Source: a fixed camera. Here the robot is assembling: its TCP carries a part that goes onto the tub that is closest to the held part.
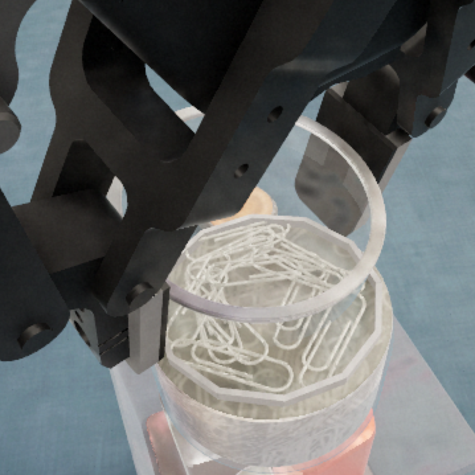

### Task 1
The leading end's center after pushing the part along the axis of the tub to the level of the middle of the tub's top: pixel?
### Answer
(244, 257)

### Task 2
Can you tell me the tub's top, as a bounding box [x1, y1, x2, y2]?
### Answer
[151, 214, 382, 399]

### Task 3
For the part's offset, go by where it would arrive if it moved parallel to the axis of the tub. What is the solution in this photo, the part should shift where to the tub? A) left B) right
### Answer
B

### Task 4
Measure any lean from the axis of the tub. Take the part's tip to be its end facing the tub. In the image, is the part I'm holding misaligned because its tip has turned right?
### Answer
No

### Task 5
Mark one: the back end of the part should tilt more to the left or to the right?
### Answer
left

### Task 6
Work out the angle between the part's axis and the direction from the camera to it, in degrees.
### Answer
37

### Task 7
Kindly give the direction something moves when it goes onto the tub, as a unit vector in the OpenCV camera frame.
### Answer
[0.08, 0.63, 0.77]

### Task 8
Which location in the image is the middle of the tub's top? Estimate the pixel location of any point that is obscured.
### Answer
(266, 295)

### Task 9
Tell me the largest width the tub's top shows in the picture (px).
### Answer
231

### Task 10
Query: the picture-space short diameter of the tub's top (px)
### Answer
185

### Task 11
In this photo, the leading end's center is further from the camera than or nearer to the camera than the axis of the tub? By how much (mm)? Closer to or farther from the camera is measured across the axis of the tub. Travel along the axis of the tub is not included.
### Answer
12 mm further

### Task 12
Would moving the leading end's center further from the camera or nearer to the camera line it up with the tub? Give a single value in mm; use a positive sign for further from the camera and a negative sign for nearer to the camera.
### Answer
-12

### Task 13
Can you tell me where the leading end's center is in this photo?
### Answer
(242, 229)

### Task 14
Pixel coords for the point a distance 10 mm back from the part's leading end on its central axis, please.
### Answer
(247, 202)

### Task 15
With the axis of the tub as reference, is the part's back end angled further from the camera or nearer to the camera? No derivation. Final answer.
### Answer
Nearer
